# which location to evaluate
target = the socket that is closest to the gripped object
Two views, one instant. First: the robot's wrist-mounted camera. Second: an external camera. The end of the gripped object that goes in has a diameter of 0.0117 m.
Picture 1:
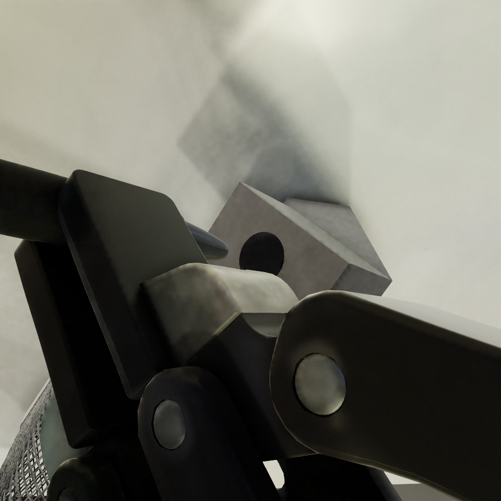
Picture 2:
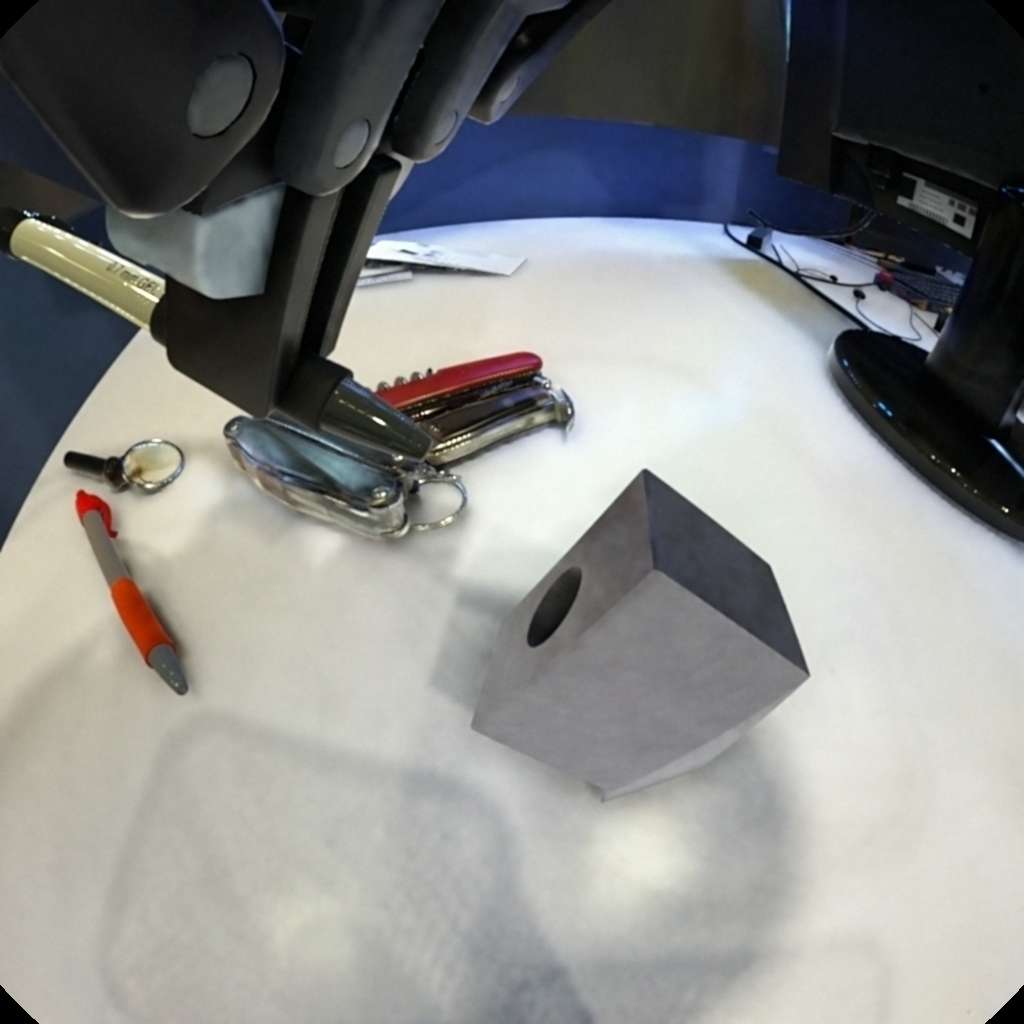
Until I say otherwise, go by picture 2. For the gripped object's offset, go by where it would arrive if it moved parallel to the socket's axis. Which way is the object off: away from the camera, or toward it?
toward

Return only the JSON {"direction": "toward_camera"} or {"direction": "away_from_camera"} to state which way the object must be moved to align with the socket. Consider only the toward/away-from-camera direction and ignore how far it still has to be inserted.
{"direction": "away_from_camera"}

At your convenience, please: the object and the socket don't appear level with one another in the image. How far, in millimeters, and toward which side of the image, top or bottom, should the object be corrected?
Toward the bottom, 10 mm

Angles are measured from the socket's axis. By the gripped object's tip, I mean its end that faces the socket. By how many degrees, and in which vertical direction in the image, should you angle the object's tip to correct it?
4° down

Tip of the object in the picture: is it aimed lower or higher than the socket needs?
higher

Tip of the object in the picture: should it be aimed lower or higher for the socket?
lower
